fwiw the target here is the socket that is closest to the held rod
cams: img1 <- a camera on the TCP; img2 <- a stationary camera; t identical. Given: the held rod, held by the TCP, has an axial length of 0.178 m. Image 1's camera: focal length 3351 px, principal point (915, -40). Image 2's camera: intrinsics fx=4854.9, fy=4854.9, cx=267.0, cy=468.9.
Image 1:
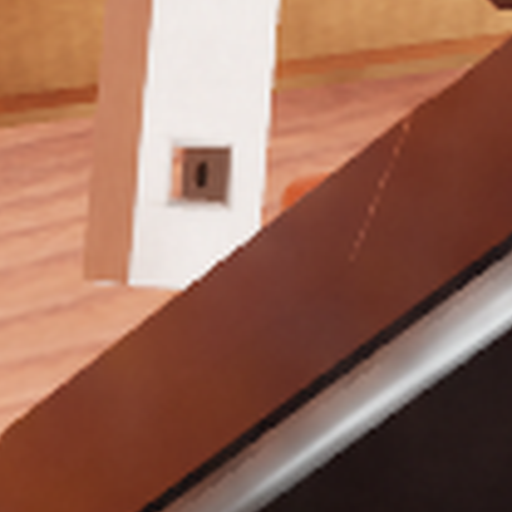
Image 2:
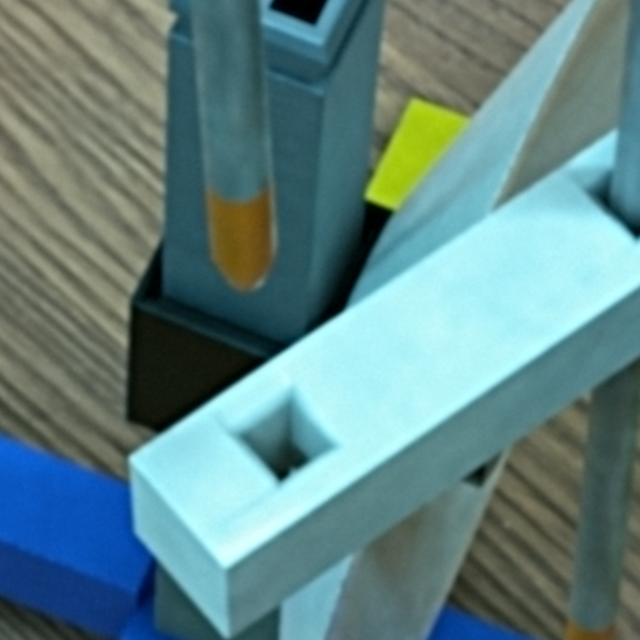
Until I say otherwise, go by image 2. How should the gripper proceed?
Swing the held rod's back end 2° right and 7° closer to the camera, pivoting on its leading end. Move the held rod 3.2 mm right. Then slide it straight in.

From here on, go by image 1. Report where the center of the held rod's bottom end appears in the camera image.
(294, 203)

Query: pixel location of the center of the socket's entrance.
(200, 172)

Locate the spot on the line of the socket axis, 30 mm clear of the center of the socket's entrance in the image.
(324, 178)

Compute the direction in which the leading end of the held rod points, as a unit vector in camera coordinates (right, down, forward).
[-0.47, 0.09, 0.88]

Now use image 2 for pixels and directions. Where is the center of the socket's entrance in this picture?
(285, 437)

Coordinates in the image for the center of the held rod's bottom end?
(246, 280)

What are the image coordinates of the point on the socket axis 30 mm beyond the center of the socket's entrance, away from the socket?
(285, 267)

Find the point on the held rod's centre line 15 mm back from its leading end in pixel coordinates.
(238, 168)

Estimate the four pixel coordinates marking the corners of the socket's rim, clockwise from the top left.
(234, 431), (292, 391), (336, 442), (279, 482)

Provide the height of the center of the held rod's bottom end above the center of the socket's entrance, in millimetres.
28.0

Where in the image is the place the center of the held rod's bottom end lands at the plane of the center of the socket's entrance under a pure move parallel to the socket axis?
(248, 437)

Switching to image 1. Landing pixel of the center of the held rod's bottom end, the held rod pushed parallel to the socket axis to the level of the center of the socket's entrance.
(180, 196)
